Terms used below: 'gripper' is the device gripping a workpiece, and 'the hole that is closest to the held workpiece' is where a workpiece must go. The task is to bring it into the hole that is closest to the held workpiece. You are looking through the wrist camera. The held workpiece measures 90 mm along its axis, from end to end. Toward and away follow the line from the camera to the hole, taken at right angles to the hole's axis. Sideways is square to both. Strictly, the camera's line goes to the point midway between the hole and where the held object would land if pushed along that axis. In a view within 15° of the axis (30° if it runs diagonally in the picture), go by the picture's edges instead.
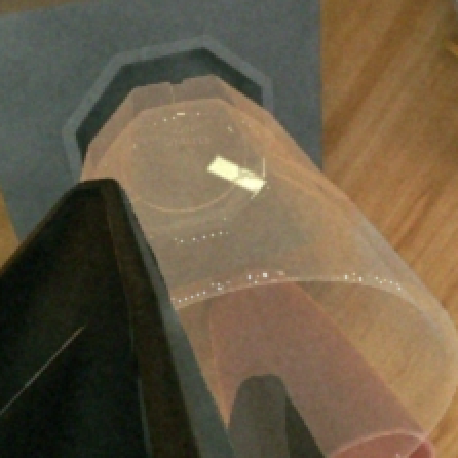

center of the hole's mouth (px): (177, 143)
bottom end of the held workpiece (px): (185, 159)
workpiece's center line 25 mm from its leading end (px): (197, 205)
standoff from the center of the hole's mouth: 11 mm
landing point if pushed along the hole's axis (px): (177, 144)
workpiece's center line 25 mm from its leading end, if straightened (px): (207, 199)

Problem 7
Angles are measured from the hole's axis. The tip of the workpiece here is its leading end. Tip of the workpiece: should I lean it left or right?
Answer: Left.

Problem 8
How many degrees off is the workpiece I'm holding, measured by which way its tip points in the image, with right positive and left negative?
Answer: 8°

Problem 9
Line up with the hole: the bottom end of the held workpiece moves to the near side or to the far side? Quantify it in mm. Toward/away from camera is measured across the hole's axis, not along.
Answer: 0 mm

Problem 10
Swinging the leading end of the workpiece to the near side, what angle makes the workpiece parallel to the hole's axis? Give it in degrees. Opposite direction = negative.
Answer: -1

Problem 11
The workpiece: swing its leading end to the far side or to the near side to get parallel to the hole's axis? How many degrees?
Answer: 1° to the far side
